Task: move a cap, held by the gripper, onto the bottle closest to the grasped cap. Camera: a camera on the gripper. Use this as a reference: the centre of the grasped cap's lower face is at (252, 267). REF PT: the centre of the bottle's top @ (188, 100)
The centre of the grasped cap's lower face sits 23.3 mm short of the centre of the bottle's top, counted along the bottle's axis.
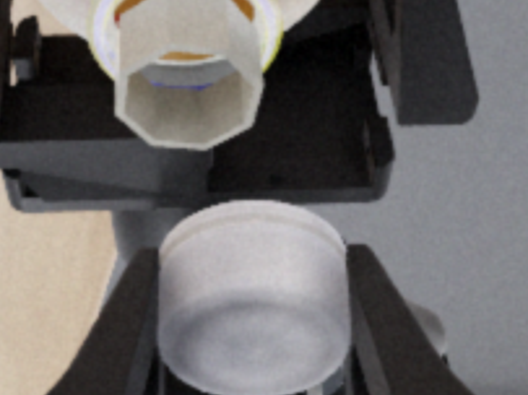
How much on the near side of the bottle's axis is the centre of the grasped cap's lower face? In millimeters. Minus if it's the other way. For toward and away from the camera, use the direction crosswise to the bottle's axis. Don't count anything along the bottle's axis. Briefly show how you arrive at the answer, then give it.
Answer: Leading end at (252, 267), bottle at (188, 100)
Gap along the axis ≈ 23.3 mm
Pushed straight on, it lands at (243, 154)
Its miss has a component of 56.9 px to the far side
Scale that way ≈ 4.22 px/mm
Offset = 56.9 / 4.22 = 13.5 mm
Answer: -13.5
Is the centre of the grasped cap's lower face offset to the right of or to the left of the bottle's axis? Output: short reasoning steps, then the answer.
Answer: Leading end at (252, 267), bottle at (188, 100)
Gap along the axis ≈ 23.3 mm
Pushed straight on, it lands at (243, 154)
Its miss has a component of 50.9 px right
Scale that way ≈ 6.13 px/mm
Offset = 50.9 / 6.13 = 8.3 mm
Answer: Right
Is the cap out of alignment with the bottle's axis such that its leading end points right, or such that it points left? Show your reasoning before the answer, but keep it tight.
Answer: Leading end at (252, 267)
10 mm back along its center line: (253, 317)
If it were straight, that would be at (257, 322)
The difference has a component of 3.5 px left
At about 6.64 px/mm, that's 3.5 / 6.64 = 0.5 mm
Its rear end leans asin(0.5 / 10) = 3° that way, so its leading end points right
Answer: Right
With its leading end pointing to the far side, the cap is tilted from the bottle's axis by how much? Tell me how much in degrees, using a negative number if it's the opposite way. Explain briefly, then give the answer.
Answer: Leading end at (252, 267)
10 mm back along its center line: (253, 317)
If it were straight, that would be at (257, 322)
The difference has a component of 3.9 px to the near side
At about 3.42 px/mm, that's 3.9 / 3.42 = 1.1 mm
Its rear end leans asin(1.1 / 10) = 6° that way, so its leading end points to the far side
Answer: 6
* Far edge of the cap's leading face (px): (254, 325)
